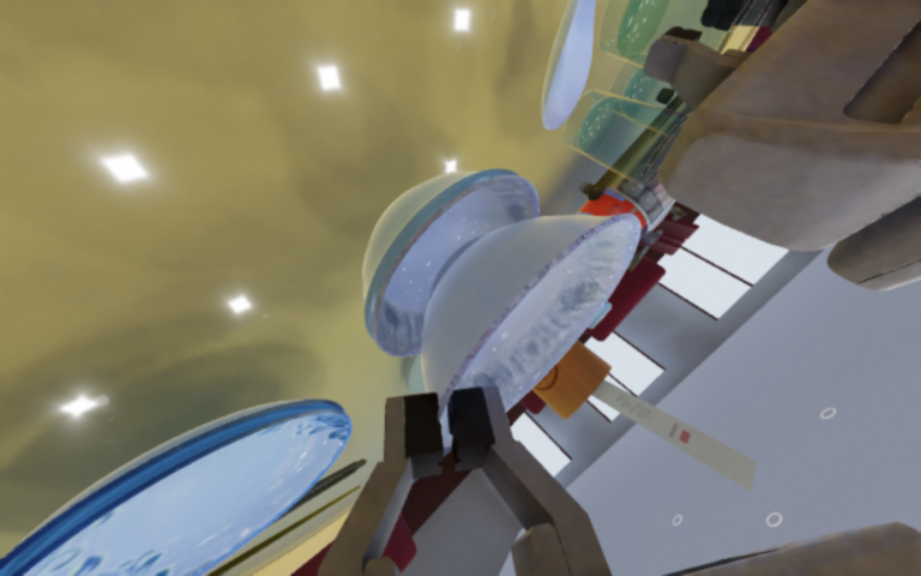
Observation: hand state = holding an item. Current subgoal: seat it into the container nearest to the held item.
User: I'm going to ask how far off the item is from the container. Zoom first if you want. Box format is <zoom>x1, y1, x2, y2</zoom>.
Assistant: <zoom>180, 40, 580, 440</zoom>
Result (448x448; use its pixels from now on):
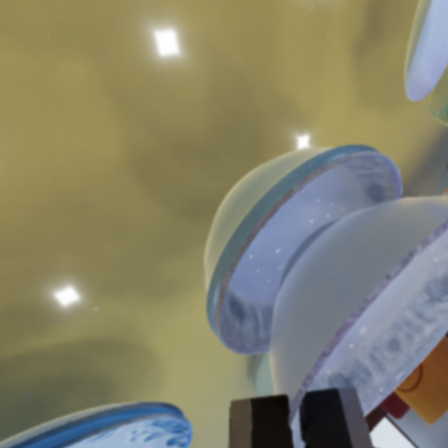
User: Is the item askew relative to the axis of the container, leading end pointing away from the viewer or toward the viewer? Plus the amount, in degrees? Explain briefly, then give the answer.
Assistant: If it were straight, the item would be seen about 65° from end-on
It's seen about 59° from end-on
Its rear end leans 65 - 59 = 6° toward the viewer, so its leading end points away from the viewer
Answer: Away, 6°
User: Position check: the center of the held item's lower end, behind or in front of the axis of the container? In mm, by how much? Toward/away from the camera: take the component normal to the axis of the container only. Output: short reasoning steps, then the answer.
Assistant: Leading end at (324, 268), container at (323, 267)
Gap along the axis ≈ 5.9 mm
Pushed straight in, it lands at (315, 260)
Its miss has a component of 10.4 px toward the viewer
Scale that way ≈ 0.93 px/mm
Offset = 10.4 / 0.93 = 11.2 mm
Answer: In front, 11.2 mm
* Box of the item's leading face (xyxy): [279, 218, 364, 311]
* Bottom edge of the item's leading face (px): (288, 310)
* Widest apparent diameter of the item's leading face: 112 px
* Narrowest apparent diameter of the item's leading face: 58 px
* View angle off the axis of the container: 65°
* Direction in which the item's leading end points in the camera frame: [-0.63, -0.58, 0.51]
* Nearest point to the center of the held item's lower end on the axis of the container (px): (331, 274)
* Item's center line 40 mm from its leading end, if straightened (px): (395, 328)
